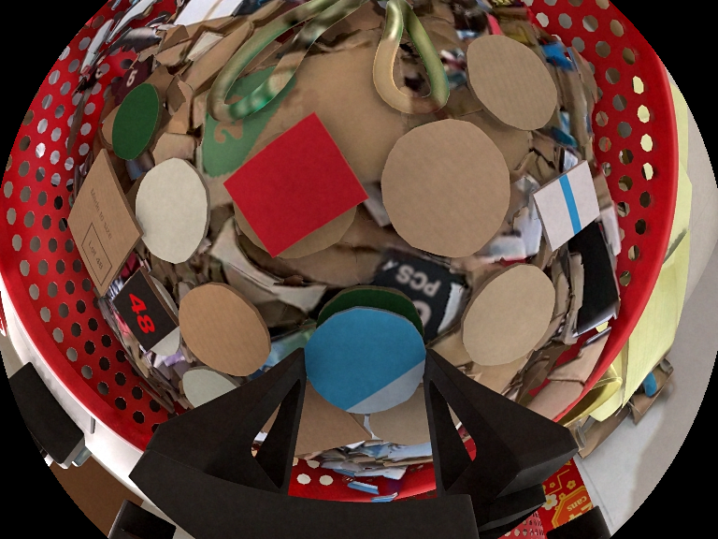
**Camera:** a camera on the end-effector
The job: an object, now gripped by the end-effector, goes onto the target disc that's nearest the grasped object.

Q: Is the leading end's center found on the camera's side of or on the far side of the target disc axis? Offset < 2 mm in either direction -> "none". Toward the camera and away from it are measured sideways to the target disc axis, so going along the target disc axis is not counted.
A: Far side

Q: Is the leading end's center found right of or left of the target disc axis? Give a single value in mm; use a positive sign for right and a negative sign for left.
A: -3

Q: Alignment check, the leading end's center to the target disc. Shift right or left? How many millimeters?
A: Right, 3 mm

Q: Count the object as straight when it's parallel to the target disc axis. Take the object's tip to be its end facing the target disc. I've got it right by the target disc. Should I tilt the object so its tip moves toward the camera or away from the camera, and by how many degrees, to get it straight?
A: Tip toward the camera, 12°

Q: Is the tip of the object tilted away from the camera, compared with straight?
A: Yes

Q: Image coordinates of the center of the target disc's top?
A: [370, 338]

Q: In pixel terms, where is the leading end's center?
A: [365, 362]

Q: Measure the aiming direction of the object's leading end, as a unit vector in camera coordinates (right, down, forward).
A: [0.02, -0.09, 1.00]

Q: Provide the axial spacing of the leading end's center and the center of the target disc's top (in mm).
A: 7 mm

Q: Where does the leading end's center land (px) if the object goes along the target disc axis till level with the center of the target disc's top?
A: [364, 354]

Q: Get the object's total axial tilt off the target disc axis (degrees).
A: 12°
